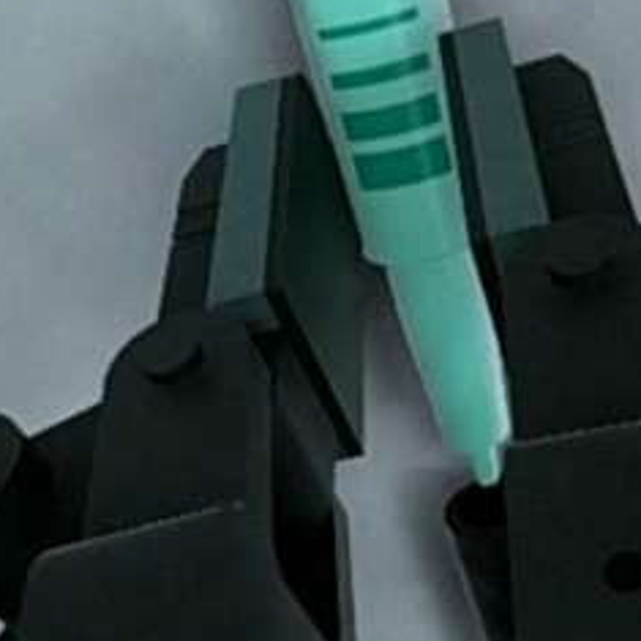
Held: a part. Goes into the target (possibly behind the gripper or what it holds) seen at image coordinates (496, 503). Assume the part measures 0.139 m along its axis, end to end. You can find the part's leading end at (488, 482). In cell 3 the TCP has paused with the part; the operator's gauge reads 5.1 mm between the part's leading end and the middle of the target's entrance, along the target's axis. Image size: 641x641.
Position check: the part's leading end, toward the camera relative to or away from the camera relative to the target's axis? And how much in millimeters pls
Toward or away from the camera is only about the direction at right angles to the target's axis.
toward, 2 mm
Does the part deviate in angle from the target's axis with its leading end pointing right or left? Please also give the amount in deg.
0°
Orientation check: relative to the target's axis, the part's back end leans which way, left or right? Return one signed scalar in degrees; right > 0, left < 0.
0
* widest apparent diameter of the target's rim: 83 px
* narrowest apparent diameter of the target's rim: 46 px
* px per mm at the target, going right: 6.8
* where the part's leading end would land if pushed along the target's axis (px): (496, 511)
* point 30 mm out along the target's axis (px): (449, 317)
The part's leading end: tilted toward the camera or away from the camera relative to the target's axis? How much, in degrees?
away, 1°
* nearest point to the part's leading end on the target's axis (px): (489, 474)
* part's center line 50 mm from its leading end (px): (401, 129)
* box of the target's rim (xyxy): [456, 479, 537, 528]
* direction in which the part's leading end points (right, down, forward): [0.21, 0.81, 0.55]
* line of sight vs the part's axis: 57°
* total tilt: 1°
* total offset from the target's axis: 2 mm
